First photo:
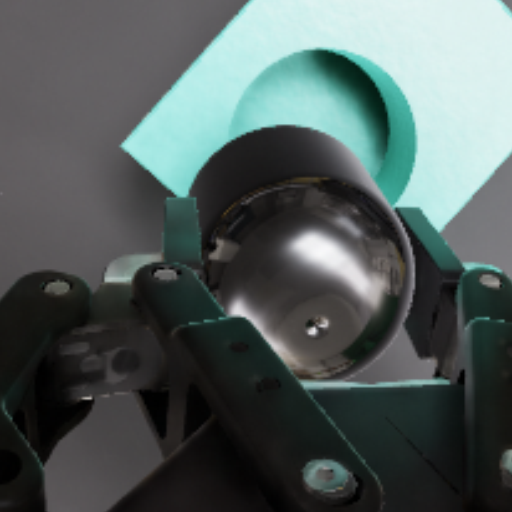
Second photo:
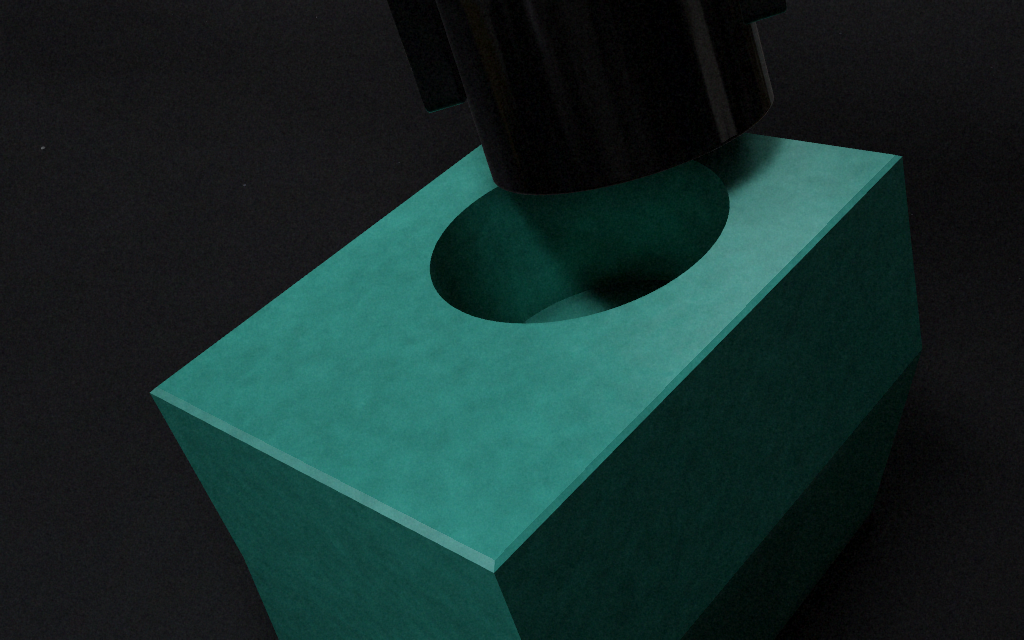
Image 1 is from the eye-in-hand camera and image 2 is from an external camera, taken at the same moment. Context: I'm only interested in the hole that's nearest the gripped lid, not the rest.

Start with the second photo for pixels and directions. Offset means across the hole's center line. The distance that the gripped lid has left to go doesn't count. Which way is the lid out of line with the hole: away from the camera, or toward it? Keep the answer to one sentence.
It is out of line away from the camera.
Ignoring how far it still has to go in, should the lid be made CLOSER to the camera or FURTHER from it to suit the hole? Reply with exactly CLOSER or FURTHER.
CLOSER
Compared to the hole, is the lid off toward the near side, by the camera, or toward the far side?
Toward the far side, 17.9 mm.
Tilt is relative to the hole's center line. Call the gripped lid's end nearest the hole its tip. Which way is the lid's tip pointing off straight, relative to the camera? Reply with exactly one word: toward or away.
toward
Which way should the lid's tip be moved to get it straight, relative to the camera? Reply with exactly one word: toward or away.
away
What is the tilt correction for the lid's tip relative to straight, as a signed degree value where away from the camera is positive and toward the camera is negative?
+10°
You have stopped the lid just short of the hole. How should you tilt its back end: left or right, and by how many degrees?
Right, 2°
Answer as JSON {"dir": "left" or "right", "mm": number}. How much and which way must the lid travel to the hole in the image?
{"dir": "left", "mm": 13.6}
